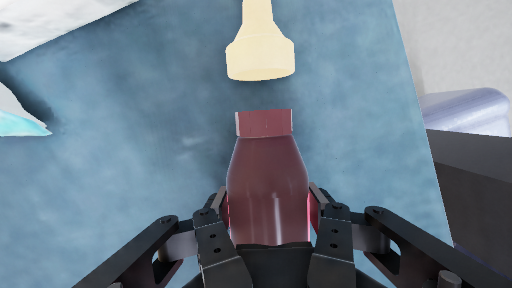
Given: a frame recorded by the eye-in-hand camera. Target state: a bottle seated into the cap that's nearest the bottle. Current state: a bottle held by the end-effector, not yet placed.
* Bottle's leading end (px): (263, 110)
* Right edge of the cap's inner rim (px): (291, 72)
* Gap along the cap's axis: 22.9 mm
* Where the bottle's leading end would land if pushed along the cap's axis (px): (261, 74)
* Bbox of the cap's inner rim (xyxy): [231, 68, 291, 80]
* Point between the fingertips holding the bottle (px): (267, 197)
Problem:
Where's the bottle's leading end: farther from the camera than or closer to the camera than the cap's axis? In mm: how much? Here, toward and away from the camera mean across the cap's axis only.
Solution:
Hard to tell from this view: probably between 13.0 mm closer and 2.0 mm farther. A closer look or another angle would help.
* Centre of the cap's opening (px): (261, 75)
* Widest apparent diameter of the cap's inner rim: 59 px
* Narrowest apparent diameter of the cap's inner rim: 11 px
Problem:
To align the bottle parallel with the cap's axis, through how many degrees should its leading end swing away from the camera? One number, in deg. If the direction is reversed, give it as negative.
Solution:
-1
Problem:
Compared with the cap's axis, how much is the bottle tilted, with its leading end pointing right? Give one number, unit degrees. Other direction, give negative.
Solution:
1
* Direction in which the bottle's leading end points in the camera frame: [-0.06, -0.99, -0.14]
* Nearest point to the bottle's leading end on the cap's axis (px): (263, 110)
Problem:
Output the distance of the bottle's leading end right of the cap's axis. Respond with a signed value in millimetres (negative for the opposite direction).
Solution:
0.1
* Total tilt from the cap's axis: 2°
